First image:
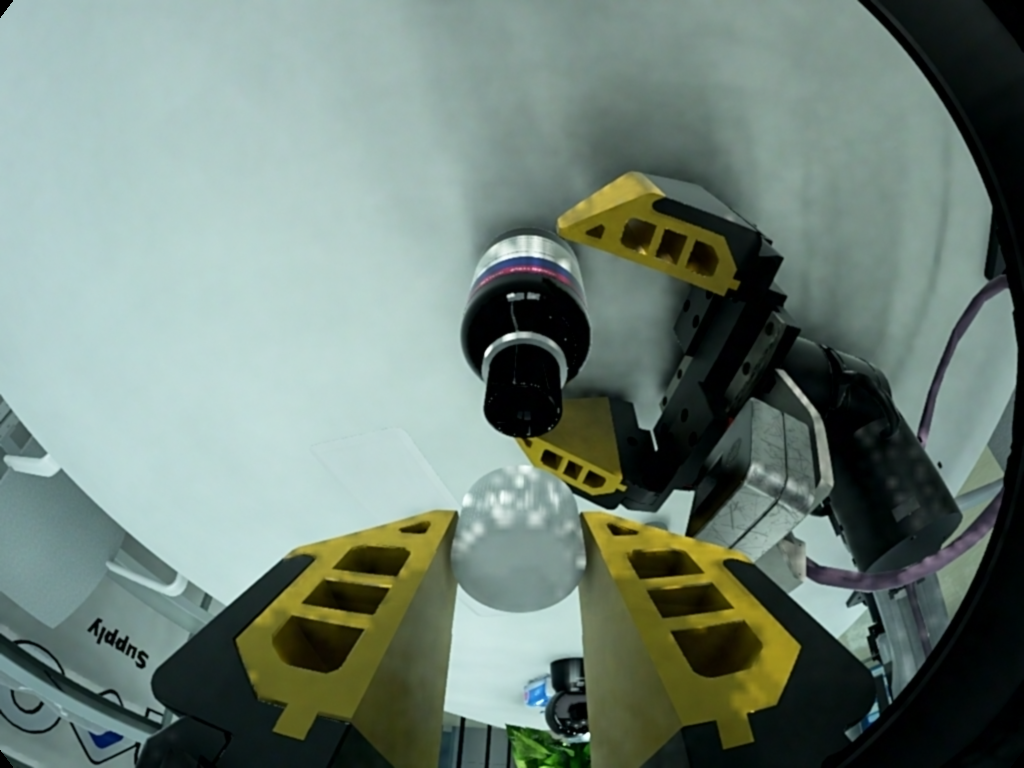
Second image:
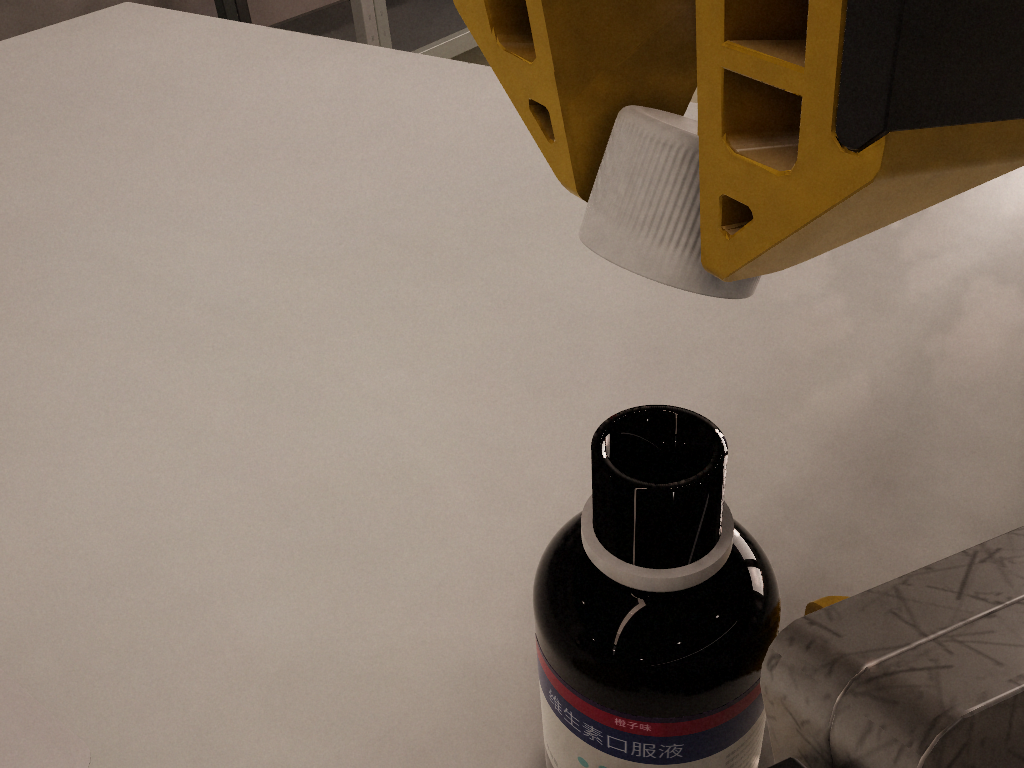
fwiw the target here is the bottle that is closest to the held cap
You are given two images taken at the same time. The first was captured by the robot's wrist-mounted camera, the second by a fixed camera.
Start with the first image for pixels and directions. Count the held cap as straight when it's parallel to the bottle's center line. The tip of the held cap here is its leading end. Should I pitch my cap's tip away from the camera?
No.

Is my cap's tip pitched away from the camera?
Yes.
